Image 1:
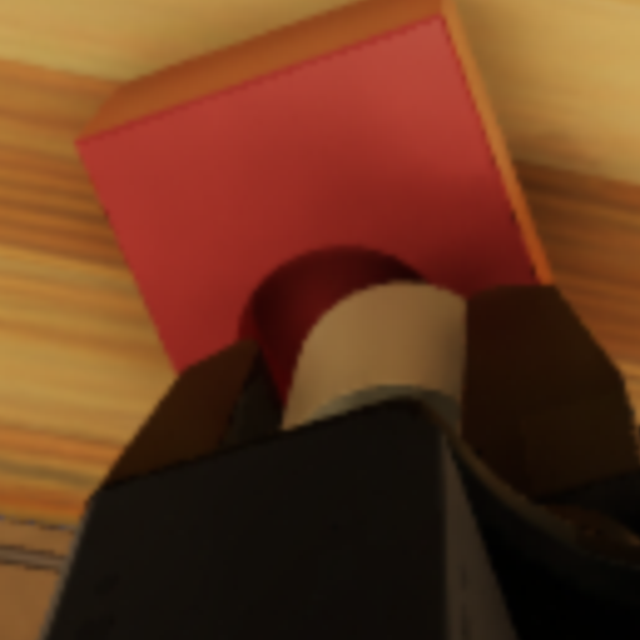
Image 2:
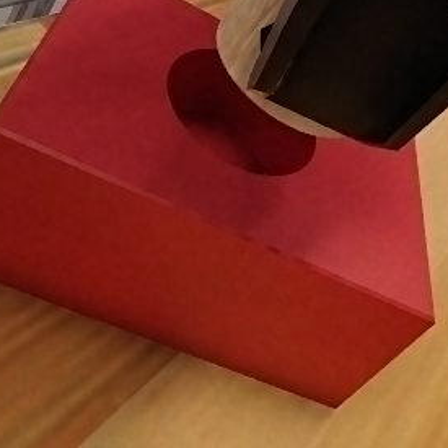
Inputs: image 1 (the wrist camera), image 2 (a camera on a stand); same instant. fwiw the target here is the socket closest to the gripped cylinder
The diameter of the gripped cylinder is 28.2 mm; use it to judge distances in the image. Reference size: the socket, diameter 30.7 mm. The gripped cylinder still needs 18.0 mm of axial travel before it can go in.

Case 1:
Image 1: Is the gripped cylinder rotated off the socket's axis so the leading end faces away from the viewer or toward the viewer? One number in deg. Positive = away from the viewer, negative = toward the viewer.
+0.4
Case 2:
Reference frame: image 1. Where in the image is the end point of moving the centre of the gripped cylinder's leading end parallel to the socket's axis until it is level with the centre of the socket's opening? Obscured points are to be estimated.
(408, 326)
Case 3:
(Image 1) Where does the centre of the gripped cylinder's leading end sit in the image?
(405, 384)
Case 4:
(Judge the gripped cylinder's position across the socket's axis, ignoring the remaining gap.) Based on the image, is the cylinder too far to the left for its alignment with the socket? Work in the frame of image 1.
No
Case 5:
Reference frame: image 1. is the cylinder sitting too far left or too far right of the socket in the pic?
too far right
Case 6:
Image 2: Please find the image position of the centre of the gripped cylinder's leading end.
(292, 72)
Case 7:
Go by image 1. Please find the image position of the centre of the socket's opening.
(345, 349)
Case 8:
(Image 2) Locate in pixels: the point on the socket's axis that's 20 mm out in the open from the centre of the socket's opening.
(301, 31)
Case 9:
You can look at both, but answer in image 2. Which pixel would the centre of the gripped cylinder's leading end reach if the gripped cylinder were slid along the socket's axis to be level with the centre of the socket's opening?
(239, 143)
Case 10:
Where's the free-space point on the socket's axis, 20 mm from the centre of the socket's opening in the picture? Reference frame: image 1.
(335, 416)
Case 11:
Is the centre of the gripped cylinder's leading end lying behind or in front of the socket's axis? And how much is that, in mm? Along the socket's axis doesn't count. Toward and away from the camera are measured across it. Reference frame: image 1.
in front, 4.3 mm
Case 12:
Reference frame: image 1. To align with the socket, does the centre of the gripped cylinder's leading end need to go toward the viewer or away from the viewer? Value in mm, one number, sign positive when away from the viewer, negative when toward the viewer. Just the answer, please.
+4.3
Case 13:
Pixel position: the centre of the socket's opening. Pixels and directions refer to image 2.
(244, 108)
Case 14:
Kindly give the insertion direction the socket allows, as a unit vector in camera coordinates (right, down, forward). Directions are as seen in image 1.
[-0.04, -0.25, 0.97]
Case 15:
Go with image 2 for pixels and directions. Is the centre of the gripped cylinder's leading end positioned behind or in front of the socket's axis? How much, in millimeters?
in front, 9.1 mm
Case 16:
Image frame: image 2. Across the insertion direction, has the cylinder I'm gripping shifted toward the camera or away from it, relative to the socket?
It has shifted toward the camera.
